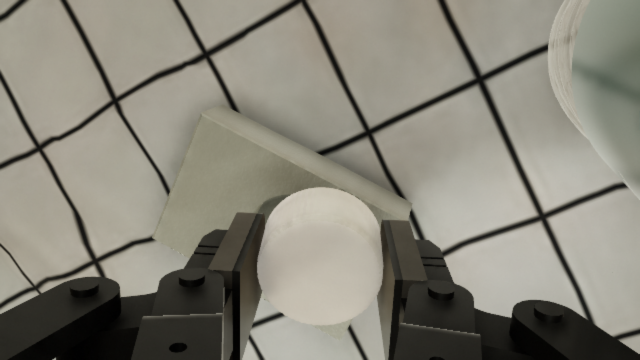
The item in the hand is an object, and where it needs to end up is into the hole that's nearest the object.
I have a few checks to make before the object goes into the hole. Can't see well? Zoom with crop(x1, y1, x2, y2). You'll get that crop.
crop(240, 30, 560, 350)
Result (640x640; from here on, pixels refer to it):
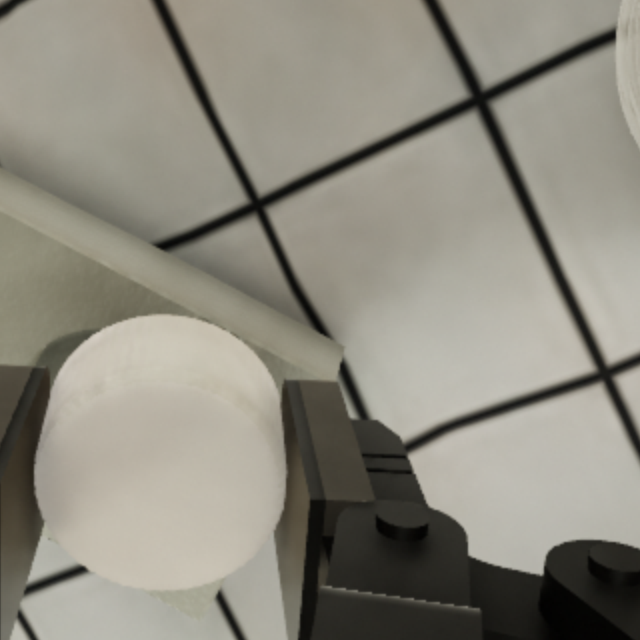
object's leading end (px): (164, 423)
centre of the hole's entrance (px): (106, 425)
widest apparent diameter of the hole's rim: 201 px
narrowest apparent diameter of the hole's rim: 181 px
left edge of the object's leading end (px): (47, 423)
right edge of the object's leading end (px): (282, 422)
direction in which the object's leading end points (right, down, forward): [0.04, -0.37, 0.93]
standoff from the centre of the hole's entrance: 27.7 mm
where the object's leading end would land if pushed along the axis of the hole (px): (204, 359)

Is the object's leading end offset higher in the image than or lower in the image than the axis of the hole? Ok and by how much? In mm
higher, 12.4 mm

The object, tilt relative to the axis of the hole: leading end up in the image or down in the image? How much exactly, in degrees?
up, 6°

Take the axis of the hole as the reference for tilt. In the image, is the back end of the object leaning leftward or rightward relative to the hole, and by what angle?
Rightward, 11°

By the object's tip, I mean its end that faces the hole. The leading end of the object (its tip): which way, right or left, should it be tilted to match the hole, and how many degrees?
Right, 11°
